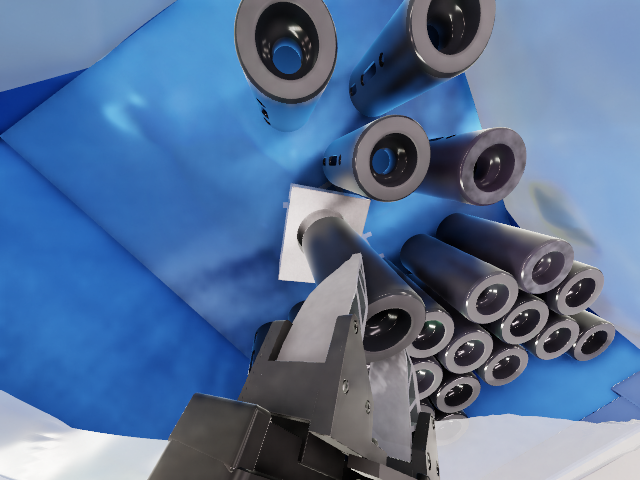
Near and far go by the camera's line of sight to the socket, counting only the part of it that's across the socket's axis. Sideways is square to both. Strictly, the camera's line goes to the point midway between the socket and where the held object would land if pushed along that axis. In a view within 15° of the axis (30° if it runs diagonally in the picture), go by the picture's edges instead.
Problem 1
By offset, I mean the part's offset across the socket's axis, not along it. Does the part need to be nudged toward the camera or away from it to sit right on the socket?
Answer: Toward it
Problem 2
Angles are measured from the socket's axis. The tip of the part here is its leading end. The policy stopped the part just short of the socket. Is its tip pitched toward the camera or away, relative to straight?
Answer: Its tip is pitched toward the camera.
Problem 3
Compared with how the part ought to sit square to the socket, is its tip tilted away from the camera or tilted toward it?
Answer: Toward it
